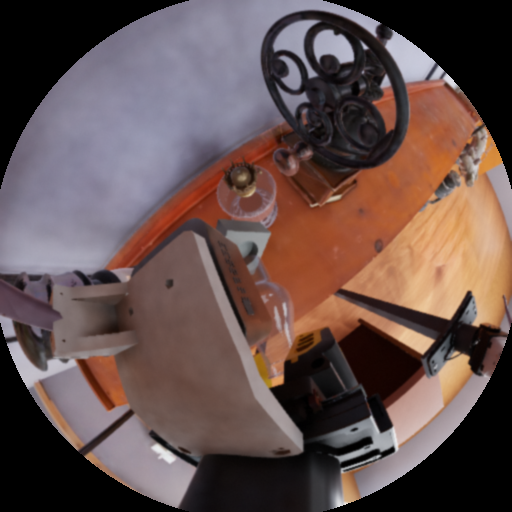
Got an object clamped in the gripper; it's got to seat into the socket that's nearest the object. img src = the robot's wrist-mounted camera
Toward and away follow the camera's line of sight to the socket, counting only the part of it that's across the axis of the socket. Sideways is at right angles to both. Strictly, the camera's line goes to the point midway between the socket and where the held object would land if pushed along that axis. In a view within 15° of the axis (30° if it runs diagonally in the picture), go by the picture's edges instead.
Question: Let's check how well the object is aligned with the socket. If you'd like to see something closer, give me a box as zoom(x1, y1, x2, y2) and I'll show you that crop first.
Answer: zoom(190, 210, 340, 360)
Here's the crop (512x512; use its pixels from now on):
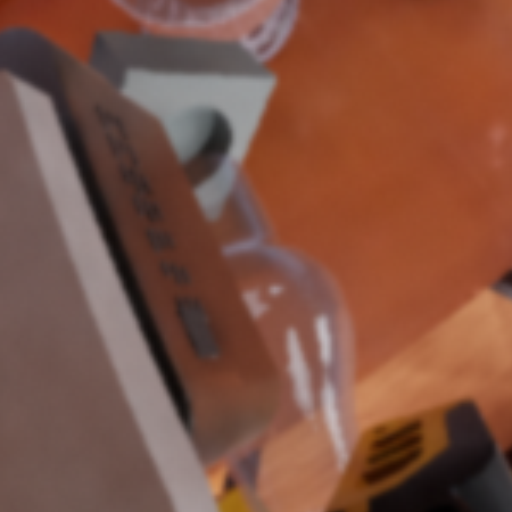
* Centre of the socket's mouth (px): (184, 153)
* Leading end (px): (198, 183)
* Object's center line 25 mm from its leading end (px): (224, 256)
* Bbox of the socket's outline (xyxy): [133, 106, 231, 196]
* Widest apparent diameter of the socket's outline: 110 px
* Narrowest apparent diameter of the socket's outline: 75 px
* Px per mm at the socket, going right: 3.3
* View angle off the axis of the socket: 47.4°
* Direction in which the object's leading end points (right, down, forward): [-0.30, -0.76, 0.58]
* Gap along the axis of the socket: 13 mm
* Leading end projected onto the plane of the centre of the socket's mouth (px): (178, 157)
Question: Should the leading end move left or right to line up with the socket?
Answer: Right
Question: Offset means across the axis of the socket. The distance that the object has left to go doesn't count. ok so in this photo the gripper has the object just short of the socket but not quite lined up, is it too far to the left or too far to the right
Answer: too far to the left
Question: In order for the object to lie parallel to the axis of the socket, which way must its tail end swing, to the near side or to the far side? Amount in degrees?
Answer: Near side, 4.3°
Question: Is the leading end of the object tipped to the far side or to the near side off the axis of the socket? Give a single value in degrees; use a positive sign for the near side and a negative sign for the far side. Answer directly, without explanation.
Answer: 4.3
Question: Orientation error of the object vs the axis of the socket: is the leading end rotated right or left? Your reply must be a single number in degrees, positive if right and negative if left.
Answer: 14.7
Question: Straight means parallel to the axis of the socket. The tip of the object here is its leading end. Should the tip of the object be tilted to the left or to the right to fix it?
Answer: The tip should be tilted to the left.
